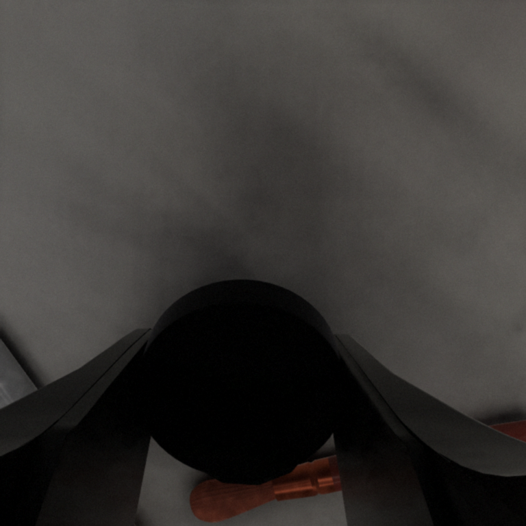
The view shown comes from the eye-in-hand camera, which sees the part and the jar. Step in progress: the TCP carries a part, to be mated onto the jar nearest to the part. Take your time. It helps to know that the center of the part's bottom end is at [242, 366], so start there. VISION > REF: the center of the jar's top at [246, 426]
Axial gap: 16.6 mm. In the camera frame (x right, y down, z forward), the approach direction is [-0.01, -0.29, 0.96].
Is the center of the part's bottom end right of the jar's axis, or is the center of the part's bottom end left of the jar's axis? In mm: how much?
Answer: 1.6 mm left
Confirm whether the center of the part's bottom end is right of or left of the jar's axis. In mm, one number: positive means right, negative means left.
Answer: -1.6
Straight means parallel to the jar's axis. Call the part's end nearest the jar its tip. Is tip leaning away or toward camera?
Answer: toward
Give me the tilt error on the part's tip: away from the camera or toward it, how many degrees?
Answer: Toward the camera, 6°
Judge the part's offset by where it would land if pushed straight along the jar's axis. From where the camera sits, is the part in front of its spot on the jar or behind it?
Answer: in front
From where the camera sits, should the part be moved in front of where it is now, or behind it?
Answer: behind
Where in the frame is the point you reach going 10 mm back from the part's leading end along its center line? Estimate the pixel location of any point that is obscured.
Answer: [241, 390]
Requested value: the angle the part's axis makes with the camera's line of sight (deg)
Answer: 33
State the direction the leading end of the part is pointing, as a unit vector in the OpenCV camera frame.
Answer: [-0.01, -0.39, 0.92]
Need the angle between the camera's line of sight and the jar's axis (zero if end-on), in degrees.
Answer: 33
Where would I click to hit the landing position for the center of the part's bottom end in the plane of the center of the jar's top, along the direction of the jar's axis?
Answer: [243, 337]
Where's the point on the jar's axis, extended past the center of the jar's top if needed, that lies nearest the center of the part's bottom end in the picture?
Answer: [245, 462]
